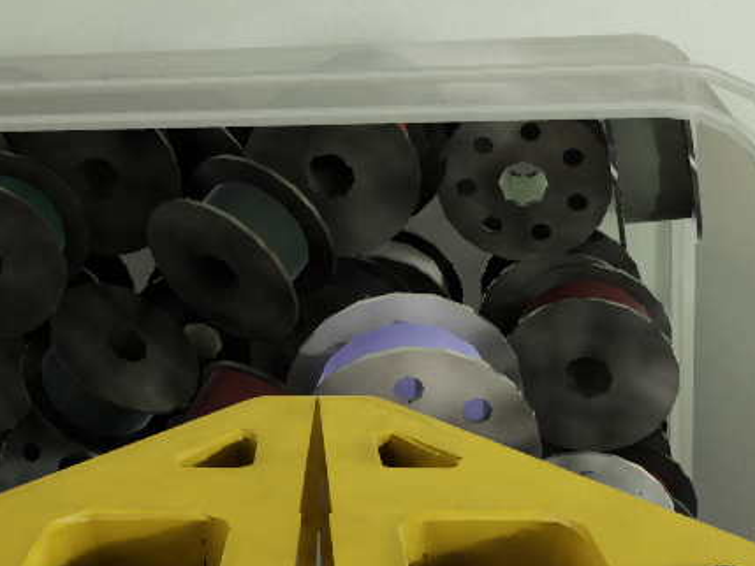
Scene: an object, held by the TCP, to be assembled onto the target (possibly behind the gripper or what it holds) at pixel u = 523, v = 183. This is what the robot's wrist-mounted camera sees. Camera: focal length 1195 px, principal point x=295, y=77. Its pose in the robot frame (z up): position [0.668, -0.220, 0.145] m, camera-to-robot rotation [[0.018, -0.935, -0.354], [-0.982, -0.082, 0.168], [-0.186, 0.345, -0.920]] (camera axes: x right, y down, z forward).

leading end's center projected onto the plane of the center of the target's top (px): x=440, y=185
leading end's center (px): x=404, y=395
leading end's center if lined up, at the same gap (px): x=517, y=398

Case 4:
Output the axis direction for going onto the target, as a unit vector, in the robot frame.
[0.00, 0.00, -1.00]

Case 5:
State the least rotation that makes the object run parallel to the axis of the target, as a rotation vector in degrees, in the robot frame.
[-11, -1, 0]

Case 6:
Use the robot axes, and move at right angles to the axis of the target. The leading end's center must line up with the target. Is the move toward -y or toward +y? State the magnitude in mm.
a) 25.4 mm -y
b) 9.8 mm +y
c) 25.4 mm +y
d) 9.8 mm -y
d
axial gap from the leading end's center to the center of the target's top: 43.6 mm

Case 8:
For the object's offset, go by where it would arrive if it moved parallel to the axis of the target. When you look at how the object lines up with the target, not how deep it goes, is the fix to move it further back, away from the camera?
No

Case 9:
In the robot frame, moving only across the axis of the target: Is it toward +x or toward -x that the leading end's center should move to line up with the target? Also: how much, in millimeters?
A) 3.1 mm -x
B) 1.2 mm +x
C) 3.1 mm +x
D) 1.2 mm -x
B
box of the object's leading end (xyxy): [287, 293, 521, 491]

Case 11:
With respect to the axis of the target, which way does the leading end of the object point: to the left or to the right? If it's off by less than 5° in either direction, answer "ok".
left

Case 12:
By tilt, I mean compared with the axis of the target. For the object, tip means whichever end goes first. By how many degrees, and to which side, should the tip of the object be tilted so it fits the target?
11° to the right
